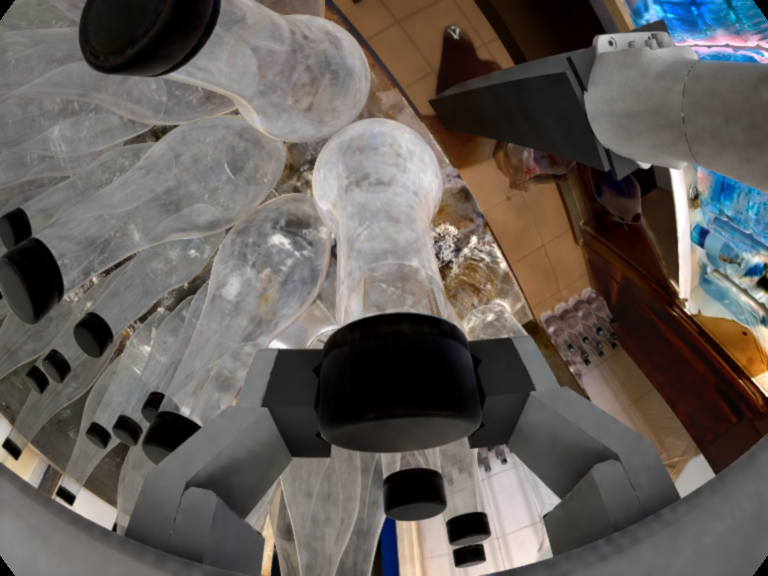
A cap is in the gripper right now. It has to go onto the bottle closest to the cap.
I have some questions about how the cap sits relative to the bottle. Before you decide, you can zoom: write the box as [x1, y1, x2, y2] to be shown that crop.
[250, 240, 550, 540]
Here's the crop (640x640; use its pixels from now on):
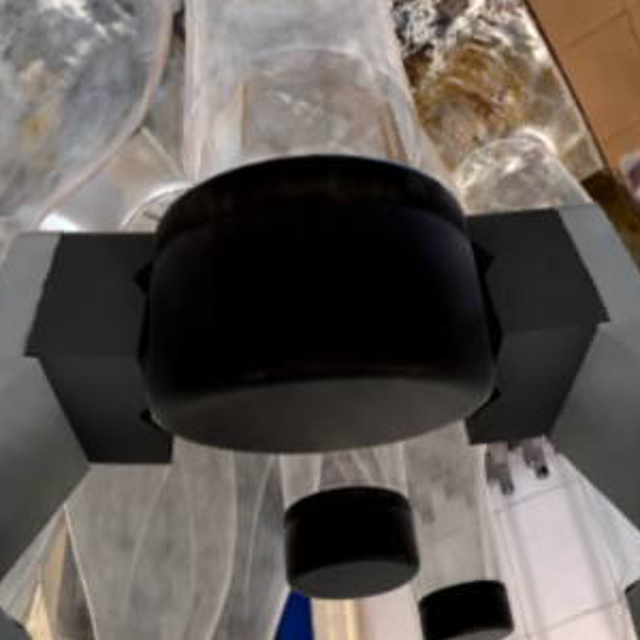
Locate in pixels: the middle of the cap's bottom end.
[310, 245]
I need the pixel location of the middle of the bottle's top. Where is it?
[310, 225]
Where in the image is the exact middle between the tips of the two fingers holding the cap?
[310, 261]
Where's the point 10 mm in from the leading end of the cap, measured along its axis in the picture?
[317, 341]
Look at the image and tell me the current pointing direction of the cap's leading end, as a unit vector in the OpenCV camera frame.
[-0.04, -0.76, 0.65]
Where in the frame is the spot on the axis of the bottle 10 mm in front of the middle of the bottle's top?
[317, 291]
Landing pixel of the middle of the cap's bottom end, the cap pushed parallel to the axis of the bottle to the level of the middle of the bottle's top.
[306, 203]
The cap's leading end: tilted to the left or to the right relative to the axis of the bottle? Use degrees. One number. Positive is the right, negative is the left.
2
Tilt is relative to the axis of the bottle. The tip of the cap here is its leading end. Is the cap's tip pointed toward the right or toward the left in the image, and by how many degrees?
Toward the right, 2°
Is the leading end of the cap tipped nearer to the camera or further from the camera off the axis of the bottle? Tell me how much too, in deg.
19° nearer
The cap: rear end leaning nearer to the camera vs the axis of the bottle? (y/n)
no
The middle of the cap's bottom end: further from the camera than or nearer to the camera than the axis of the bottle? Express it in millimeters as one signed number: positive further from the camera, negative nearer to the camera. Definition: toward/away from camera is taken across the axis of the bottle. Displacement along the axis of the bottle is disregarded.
-3
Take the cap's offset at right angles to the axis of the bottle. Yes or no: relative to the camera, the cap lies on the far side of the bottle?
No
